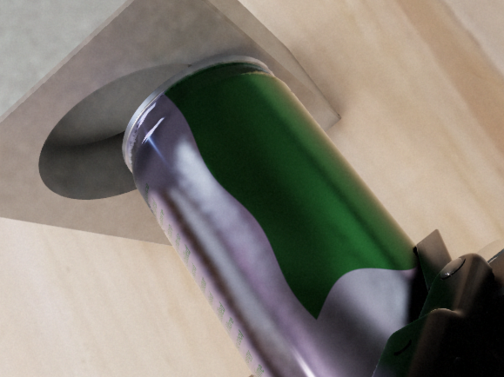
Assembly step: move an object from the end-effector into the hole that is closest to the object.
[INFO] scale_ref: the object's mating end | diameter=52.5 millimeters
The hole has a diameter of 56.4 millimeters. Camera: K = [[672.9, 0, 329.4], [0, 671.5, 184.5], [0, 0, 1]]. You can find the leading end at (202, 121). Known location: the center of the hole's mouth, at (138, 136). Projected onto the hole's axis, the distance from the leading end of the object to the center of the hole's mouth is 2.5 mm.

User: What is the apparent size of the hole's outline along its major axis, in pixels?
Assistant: 204 px
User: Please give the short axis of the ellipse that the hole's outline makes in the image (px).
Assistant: 108 px
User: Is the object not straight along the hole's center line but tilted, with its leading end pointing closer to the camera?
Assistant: no
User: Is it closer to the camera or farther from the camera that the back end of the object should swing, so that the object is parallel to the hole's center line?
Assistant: farther
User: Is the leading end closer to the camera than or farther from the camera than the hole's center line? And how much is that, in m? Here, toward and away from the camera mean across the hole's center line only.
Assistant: farther, 0.0070 m
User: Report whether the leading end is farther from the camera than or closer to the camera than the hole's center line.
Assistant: farther
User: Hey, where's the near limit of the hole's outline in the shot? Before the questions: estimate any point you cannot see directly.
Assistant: (100, 87)
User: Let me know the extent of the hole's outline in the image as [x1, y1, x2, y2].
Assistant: [38, 63, 225, 199]
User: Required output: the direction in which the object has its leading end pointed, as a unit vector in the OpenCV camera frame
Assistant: [-0.56, -0.72, 0.40]
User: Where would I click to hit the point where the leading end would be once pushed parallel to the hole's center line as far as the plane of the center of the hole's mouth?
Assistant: (198, 115)
